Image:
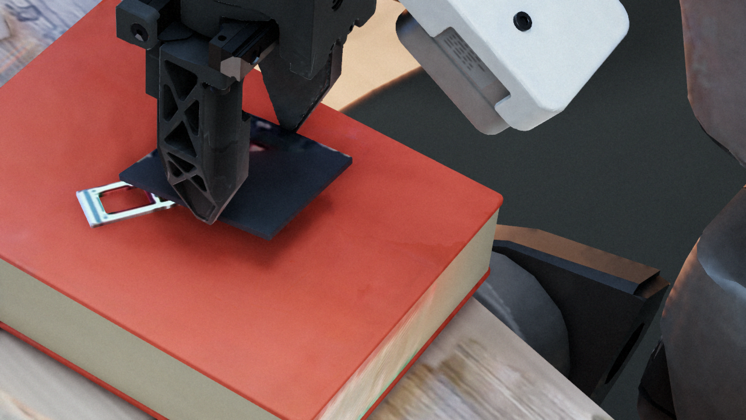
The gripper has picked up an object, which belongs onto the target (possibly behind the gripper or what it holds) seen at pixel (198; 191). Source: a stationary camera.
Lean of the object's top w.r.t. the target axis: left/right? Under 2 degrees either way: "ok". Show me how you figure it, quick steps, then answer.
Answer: Lower end at (236, 171)
10 mm back along its center line: (234, 147)
If it were straight, that would be at (237, 149)
The difference has a component of 3.1 px left
At about 3.21 px/mm, that's 3.1 / 3.21 = 1.0 mm
Its top leans asin(1.0 / 10) = 6° that way, so its lower end points right
Answer: Left
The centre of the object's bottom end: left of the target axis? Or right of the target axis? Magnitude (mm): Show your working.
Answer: Lower end at (236, 171), target at (198, 191)
Gap along the axis ≈ 14.9 mm
Pushed straight on, it lands at (234, 202)
Its miss has a component of 36.2 px right
Scale that way ≈ 3.12 px/mm
Offset = 36.2 / 3.12 = 11.6 mm
Answer: 11.6 mm right
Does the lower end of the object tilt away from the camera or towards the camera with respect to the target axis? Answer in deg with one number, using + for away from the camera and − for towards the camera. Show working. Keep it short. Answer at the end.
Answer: If it were straight, the object would be seen about 43° from end-on
It's seen about 47° from end-on
Its top leans 47 - 43 = 4° away from the camera, so its lower end points towards the camera
Answer: -4
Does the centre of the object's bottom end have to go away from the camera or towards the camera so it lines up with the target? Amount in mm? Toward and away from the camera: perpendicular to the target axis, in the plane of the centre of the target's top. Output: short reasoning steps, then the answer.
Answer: Lower end at (236, 171), target at (198, 191)
Gap along the axis ≈ 14.9 mm
Pushed straight on, it lands at (234, 202)
Its miss has a component of 10.0 px towards the camera
Scale that way ≈ 2.29 px/mm
Offset = 10.0 / 2.29 = 4.4 mm
Answer: 4.4 mm away
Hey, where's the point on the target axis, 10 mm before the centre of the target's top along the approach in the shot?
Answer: (199, 170)
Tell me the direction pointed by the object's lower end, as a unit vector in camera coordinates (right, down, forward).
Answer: [0.02, 0.72, 0.70]
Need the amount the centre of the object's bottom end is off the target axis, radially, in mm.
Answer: 12.4
